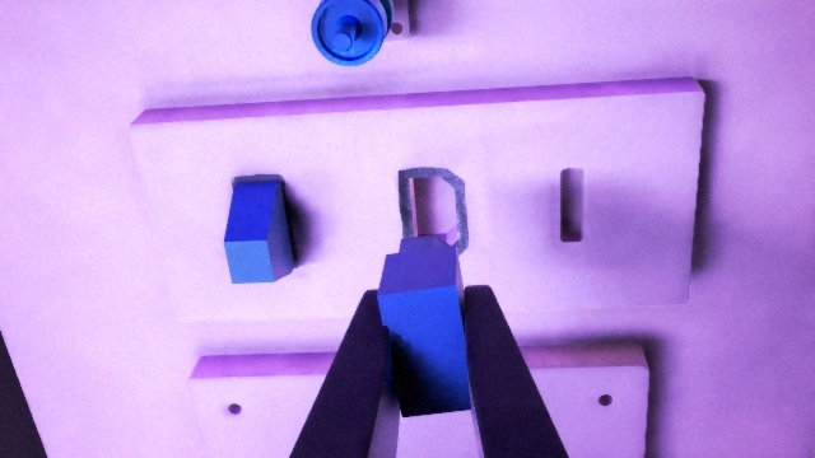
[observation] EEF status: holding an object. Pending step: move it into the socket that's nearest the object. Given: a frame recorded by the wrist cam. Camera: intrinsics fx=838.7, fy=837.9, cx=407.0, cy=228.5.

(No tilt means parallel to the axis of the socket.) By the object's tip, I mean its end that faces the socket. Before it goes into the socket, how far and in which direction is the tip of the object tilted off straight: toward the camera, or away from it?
6.8° away from the camera
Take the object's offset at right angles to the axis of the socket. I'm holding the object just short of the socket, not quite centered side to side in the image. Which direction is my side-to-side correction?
Leftward.
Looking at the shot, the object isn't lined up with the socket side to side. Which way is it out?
Right
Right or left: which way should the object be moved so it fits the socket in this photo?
left
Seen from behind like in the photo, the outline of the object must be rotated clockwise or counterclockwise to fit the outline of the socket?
clockwise
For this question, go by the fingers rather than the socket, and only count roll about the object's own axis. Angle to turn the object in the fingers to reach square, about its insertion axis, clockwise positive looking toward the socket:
+5.4°
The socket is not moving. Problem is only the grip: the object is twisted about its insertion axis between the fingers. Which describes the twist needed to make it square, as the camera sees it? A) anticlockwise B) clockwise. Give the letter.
B
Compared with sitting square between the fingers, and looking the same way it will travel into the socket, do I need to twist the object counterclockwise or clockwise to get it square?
clockwise
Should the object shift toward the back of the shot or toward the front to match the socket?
Toward the back
